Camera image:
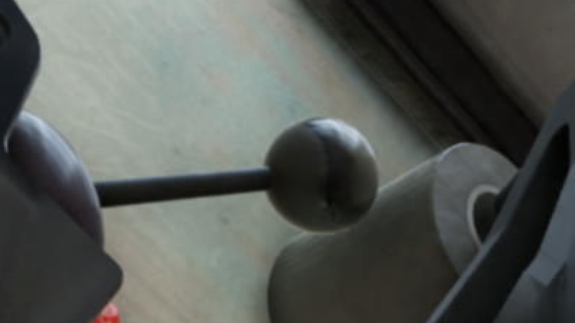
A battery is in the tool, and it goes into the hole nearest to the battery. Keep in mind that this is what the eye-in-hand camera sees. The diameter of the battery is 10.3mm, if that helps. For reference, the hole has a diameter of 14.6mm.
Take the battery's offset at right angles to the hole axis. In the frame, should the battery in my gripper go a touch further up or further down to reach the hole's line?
down
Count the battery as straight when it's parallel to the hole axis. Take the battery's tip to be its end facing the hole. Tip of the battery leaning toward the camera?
No
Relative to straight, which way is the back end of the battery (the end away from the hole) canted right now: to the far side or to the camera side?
Camera side
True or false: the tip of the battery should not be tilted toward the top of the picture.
False
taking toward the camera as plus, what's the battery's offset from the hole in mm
-3.7 mm
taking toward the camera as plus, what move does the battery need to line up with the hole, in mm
+3.7 mm
